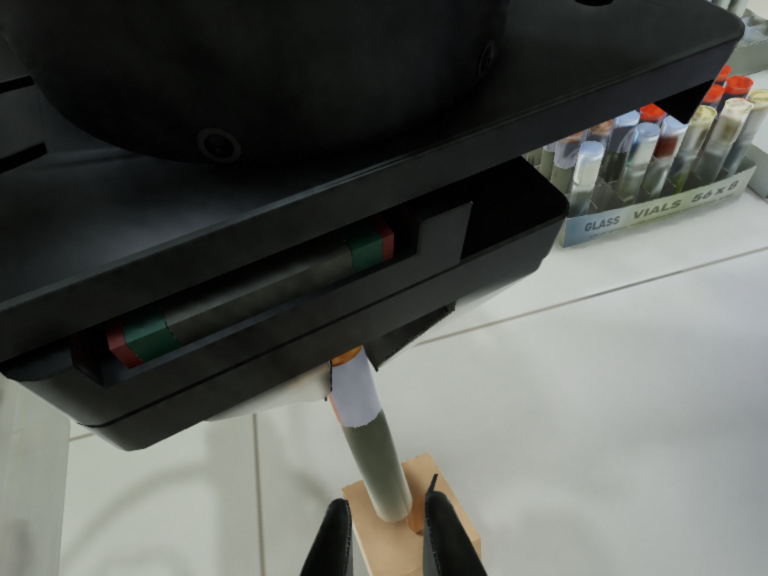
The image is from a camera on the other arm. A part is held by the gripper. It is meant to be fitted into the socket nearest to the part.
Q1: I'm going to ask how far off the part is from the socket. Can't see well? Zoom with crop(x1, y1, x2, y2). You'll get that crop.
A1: crop(320, 326, 570, 576)
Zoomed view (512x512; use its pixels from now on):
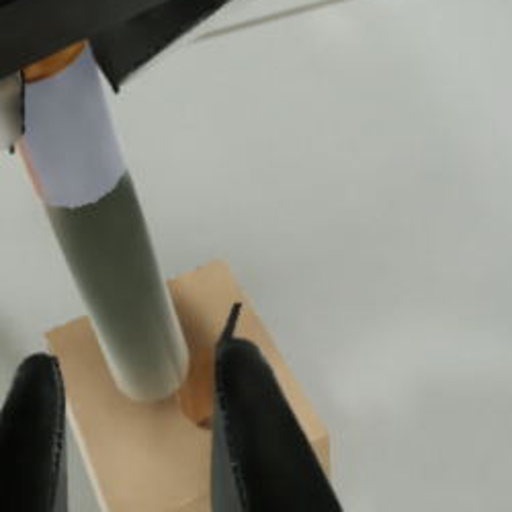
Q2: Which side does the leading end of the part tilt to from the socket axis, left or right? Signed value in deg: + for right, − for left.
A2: 6
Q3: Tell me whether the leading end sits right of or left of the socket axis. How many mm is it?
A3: 12.3 mm left
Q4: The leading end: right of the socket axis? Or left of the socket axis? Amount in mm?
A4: 12.3 mm left
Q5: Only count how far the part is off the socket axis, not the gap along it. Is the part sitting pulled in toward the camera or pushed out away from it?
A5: Pulled in toward the camera, 2.6 mm.
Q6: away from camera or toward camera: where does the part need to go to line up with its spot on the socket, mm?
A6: away from camera, 2.6 mm
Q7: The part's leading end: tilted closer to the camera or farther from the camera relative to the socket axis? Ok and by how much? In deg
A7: 2° farther
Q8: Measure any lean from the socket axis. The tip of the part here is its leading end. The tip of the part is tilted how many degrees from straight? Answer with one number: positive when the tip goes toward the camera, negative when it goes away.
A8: -2°
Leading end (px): (151, 366)
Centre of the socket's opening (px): (220, 387)
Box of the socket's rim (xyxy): [175, 345, 266, 431]
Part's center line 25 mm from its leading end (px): (121, 283)
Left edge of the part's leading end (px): (113, 375)
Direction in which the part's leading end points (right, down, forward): [0.22, 0.81, 0.54]
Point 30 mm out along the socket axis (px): (207, 285)
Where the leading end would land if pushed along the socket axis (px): (160, 410)
